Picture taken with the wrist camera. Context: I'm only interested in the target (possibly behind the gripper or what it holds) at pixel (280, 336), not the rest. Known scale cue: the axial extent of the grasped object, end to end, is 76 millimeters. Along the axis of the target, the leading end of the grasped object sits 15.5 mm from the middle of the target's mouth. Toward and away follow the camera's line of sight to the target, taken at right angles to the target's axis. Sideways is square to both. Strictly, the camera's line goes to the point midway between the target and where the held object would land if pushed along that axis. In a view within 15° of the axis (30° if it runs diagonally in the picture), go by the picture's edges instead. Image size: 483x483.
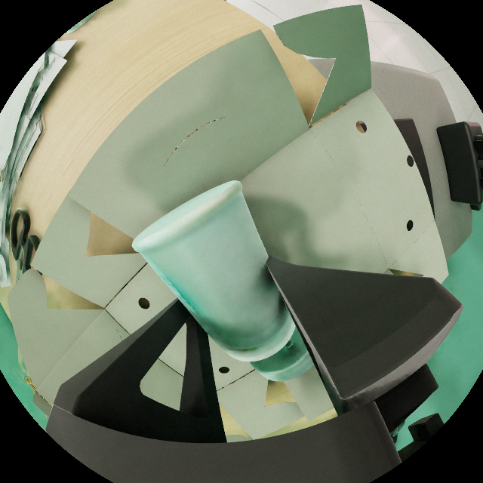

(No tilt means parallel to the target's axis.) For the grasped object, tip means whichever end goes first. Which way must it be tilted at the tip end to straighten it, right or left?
right

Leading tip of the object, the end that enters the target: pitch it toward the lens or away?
Toward the lens

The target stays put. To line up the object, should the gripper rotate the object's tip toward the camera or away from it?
Rotate the tip 14° toward the camera.

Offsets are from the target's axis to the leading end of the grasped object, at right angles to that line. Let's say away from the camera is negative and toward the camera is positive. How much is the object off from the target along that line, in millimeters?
-4 mm

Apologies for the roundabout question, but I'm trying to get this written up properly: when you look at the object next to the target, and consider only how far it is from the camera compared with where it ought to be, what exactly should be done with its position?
Move it closer to the camera

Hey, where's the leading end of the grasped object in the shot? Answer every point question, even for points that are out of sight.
x=256, y=326

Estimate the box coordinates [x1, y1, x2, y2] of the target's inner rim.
[249, 305, 316, 370]

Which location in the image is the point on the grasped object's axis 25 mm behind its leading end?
x=237, y=298

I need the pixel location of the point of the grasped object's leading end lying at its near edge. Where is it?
x=279, y=350

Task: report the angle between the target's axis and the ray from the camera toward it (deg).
50 deg

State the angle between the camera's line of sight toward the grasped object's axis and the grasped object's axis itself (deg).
43 deg

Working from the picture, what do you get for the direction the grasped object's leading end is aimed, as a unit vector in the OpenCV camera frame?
[0.43, 0.82, 0.38]

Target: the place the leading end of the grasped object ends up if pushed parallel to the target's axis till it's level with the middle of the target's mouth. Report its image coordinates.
x=271, y=339
